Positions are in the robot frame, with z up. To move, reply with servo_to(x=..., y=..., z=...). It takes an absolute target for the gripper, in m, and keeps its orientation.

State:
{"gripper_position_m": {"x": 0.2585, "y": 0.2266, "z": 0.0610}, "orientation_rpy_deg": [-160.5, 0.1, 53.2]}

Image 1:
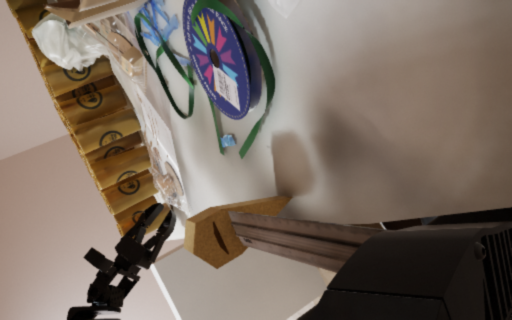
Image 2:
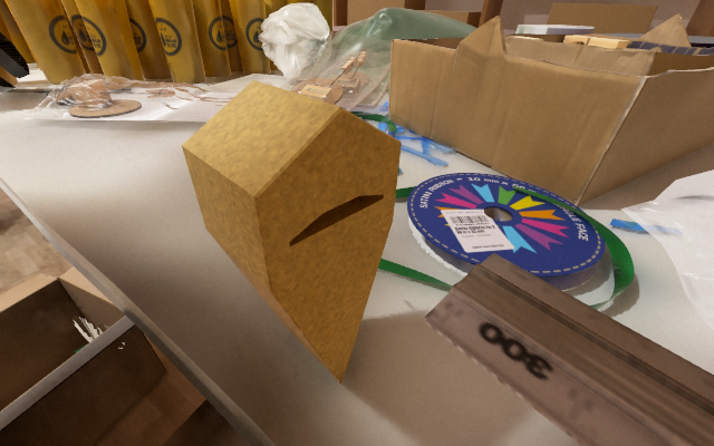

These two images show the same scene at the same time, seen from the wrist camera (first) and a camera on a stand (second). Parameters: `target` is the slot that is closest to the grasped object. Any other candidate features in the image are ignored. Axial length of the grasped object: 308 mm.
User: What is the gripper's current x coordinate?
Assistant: 0.2585 m
